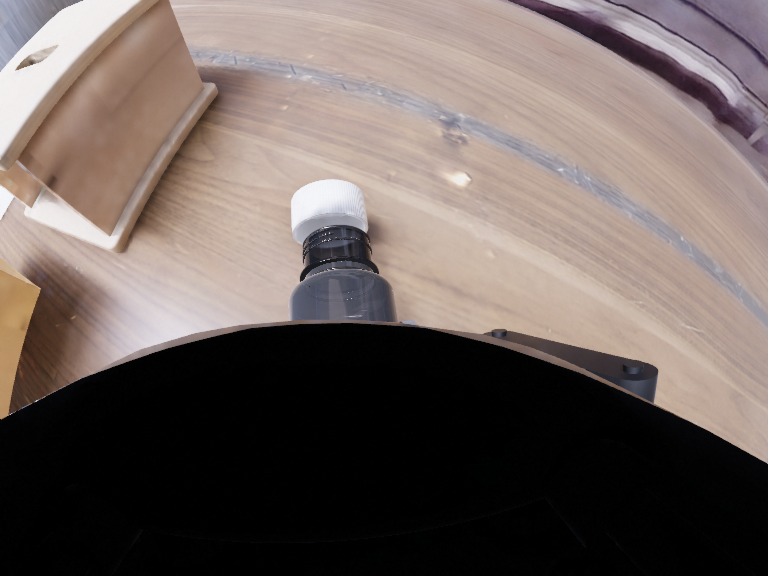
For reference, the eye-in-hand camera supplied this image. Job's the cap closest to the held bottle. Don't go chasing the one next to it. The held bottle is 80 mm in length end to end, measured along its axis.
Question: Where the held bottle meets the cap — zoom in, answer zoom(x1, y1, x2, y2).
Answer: zoom(250, 190, 420, 360)
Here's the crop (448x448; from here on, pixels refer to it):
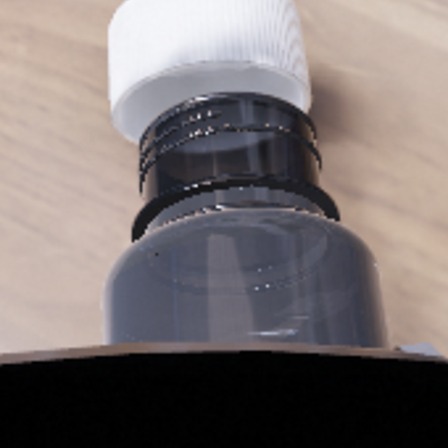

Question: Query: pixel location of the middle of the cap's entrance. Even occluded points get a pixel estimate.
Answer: (211, 111)

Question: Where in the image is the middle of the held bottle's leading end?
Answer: (228, 142)

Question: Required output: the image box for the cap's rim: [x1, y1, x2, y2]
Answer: [119, 63, 302, 151]

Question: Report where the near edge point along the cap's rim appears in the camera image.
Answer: (206, 64)

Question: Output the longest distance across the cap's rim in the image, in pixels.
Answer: 184

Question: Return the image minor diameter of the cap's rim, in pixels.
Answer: 85

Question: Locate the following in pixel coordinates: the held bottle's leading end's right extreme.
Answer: (317, 134)

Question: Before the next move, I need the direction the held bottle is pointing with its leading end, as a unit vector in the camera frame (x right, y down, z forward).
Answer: [-0.14, -0.89, 0.43]

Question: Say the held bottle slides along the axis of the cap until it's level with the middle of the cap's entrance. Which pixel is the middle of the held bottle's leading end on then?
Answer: (225, 115)

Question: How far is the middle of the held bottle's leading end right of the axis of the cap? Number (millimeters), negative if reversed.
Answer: 2

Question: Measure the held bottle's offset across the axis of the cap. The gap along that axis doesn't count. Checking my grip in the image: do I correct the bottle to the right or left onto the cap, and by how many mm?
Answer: Left, 2 mm

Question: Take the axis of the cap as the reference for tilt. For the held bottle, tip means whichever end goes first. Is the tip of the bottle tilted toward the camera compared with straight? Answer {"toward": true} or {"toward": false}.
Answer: {"toward": false}

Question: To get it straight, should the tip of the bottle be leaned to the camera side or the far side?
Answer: Lean it 8° to the camera side.

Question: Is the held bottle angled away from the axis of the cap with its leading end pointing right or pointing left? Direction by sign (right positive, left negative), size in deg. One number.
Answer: 1
